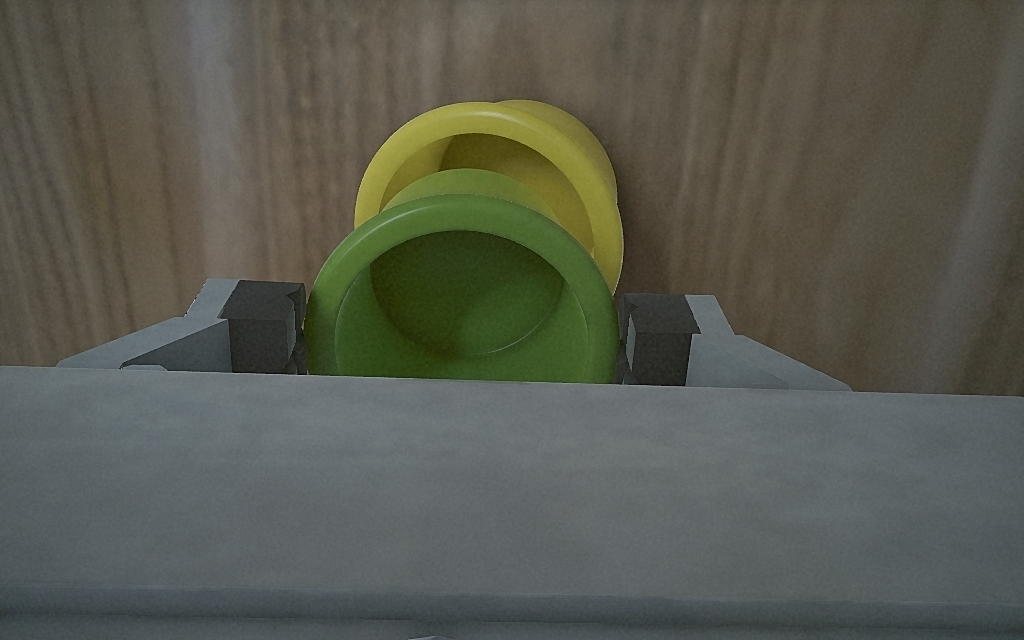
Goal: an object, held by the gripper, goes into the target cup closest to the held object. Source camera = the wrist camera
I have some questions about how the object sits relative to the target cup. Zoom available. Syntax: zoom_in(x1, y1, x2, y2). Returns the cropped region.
zoom_in(280, 10, 690, 420)
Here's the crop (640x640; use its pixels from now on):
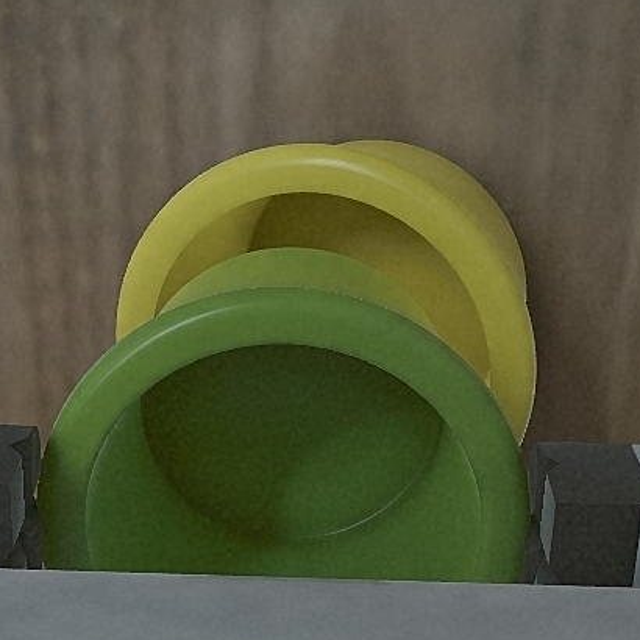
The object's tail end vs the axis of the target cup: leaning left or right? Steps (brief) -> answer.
Leading end at (293, 400)
30 mm back along its center line: (285, 506)
If it were straight, that would be at (214, 498)
The difference has a component of 68.6 px right
At about 9.01 px/mm, that's 68.6 / 9.01 = 7.6 mm
Its tail end leans asin(7.6 / 30) = 15° that way, so its leading end points left
Answer: right
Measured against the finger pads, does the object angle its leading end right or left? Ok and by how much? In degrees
right, 1°
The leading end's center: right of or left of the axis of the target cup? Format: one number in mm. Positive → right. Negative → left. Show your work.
Leading end at (293, 400), target cup at (316, 366)
Gap along the axis ≈ 7.7 mm
Pushed straight in, it lands at (310, 378)
Its miss has a component of 5.5 px left
Scale that way ≈ 7.62 px/mm
Offset = 5.5 / 7.62 = 0.7 mm
Answer: -0.7
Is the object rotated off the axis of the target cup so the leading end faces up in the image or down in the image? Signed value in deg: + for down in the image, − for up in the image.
-1
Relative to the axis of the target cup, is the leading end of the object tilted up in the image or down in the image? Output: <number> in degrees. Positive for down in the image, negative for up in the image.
-1
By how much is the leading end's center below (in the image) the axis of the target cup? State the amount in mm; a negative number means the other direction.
1.8
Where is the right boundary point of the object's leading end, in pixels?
(453, 398)
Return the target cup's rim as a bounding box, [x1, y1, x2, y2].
[150, 191, 490, 525]
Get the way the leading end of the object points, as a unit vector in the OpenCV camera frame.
[-0.01, -0.42, 0.91]
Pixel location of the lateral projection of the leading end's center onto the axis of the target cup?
(299, 387)
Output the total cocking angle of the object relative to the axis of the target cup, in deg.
15°
